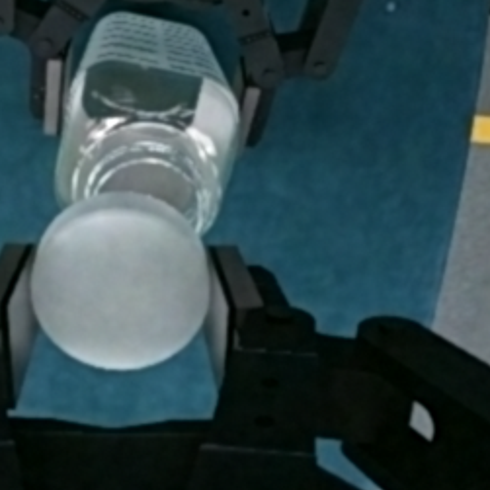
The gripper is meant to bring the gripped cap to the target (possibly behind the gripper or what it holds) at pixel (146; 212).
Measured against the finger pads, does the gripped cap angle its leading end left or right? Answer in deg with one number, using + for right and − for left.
0

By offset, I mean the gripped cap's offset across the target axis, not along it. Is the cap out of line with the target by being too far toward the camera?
Yes

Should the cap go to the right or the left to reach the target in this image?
The right

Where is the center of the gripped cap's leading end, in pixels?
(121, 272)

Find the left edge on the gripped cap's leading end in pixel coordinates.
(35, 271)

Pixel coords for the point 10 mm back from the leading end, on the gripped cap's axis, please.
(120, 291)

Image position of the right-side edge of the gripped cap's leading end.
(207, 272)

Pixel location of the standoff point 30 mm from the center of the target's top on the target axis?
(148, 263)

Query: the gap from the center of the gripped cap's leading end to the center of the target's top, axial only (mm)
40.4 mm

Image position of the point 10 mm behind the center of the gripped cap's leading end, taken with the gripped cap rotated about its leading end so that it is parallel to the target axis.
(120, 295)

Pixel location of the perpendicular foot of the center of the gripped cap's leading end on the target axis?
(148, 284)

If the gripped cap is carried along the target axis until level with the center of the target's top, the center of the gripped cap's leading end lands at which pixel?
(124, 202)
